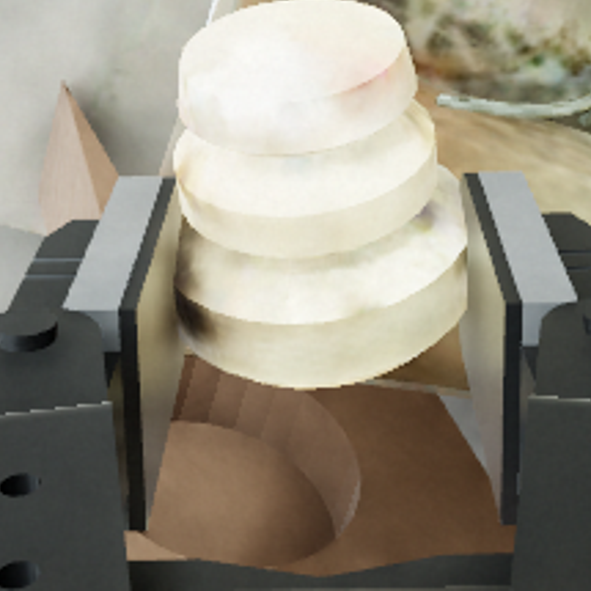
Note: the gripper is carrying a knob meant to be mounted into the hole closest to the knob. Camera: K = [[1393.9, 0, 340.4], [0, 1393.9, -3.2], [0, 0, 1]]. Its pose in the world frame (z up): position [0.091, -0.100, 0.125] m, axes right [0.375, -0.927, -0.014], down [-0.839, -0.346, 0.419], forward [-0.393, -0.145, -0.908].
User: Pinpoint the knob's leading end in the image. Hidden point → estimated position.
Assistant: (325, 308)

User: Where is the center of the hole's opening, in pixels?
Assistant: (225, 453)

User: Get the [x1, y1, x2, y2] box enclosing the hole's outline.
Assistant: [85, 356, 360, 568]

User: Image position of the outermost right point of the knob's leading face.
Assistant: (455, 312)

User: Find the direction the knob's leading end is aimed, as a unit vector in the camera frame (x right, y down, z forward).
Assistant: [0.10, 0.90, 0.42]

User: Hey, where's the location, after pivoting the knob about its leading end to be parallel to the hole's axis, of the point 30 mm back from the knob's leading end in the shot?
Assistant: (396, 91)

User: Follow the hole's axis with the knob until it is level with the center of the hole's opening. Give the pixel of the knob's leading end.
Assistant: (236, 577)

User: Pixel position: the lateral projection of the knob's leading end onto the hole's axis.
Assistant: (303, 200)

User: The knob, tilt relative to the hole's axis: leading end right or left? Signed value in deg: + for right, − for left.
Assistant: 20

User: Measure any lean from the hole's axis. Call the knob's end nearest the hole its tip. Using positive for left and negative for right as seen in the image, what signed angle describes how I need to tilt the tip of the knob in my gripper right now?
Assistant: 20°

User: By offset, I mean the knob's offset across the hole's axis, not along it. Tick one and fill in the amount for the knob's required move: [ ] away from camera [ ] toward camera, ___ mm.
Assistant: Away from camera, 21 mm

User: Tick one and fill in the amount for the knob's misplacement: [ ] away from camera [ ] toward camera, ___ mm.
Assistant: Toward camera, 21 mm

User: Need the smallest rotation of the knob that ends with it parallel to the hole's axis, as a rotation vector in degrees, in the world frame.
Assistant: [0, 1, -21]

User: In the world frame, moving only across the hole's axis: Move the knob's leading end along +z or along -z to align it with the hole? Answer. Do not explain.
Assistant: -z

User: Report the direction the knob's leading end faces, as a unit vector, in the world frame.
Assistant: [-0.89, -0.46, -0.01]

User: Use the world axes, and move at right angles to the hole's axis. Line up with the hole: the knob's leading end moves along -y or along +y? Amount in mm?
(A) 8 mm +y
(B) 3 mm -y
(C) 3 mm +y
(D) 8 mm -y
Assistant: C

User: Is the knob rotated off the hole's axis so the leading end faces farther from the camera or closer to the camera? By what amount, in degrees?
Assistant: Farther, 4°

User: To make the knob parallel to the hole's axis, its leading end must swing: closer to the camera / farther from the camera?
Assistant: Closer
